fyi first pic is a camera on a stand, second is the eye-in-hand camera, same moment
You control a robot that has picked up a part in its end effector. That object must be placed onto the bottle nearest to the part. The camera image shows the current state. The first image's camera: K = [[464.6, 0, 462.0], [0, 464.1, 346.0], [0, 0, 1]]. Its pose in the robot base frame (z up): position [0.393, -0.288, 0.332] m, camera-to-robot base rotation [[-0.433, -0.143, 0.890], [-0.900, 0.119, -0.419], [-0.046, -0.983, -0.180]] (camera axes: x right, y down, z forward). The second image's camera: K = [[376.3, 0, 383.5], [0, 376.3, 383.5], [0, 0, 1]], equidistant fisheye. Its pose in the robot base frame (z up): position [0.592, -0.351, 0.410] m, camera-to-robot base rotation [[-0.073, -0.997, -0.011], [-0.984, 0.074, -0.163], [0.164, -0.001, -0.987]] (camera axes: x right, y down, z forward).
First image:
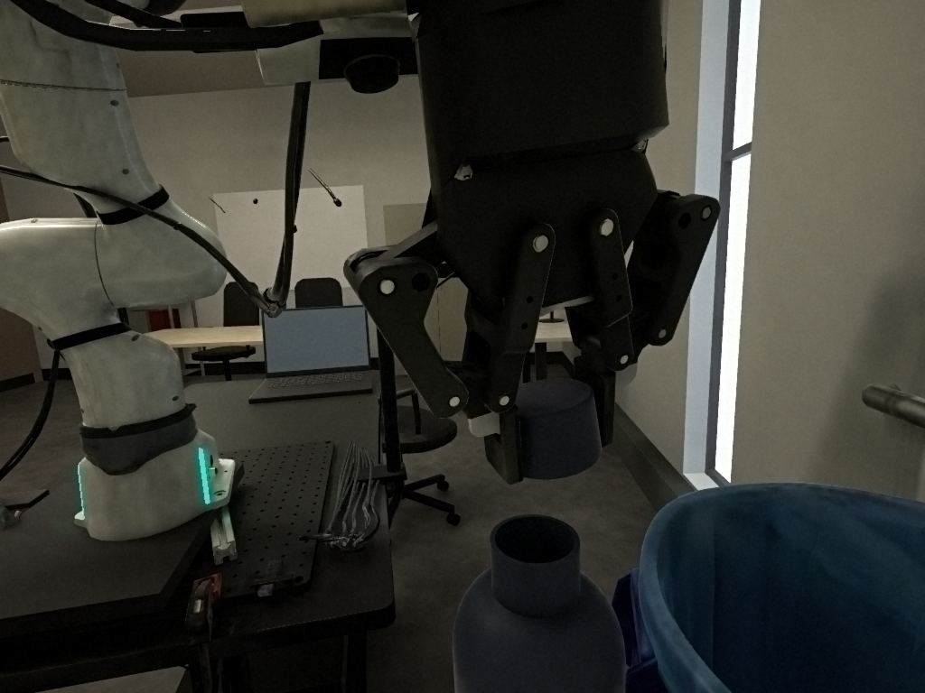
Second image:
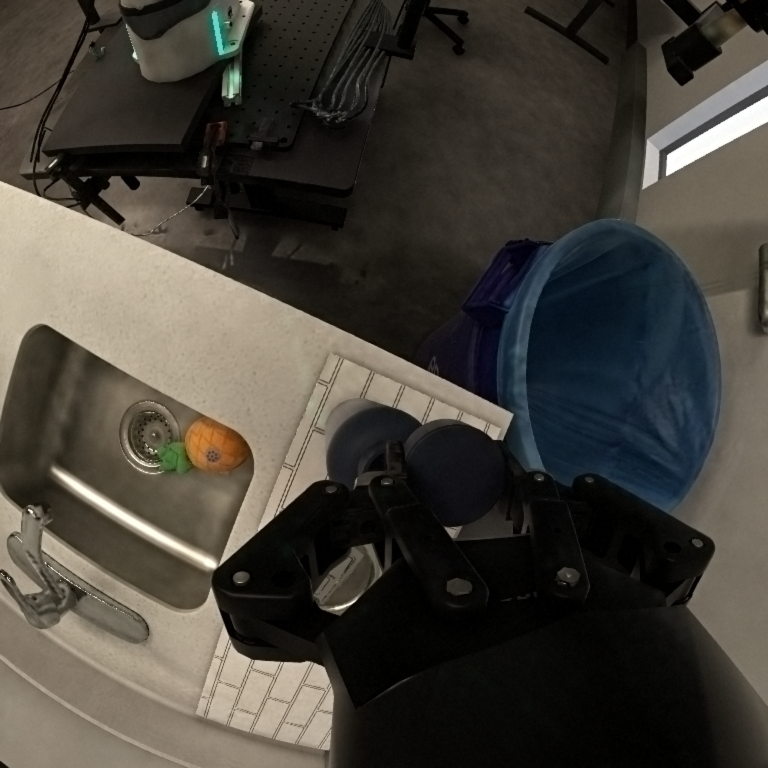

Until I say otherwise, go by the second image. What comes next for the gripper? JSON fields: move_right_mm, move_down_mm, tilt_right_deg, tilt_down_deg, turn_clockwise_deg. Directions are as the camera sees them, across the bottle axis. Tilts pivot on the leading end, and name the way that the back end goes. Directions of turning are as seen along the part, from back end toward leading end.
{"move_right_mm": -17.6, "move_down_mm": 13.5, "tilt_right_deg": 10, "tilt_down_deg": 0, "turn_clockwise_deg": 0}
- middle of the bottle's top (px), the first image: [534, 538]
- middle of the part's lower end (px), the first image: [552, 454]
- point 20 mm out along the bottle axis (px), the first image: [533, 492]
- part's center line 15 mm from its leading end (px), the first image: [547, 423]
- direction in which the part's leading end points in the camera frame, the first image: [0.21, 0.95, 0.23]
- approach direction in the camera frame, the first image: [0.05, 0.98, 0.18]
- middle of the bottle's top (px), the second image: [395, 479]
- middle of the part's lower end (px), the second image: [444, 463]
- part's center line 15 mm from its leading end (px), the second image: [450, 470]
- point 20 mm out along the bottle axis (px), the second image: [403, 489]
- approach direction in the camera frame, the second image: [-0.16, 0.00, 0.99]
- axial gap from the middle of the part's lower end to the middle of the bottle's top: 0.027 m
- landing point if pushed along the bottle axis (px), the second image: [428, 453]
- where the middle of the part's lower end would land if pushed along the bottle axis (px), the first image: [553, 512]
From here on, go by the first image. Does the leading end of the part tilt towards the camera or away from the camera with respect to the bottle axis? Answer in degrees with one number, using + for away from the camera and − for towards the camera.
5
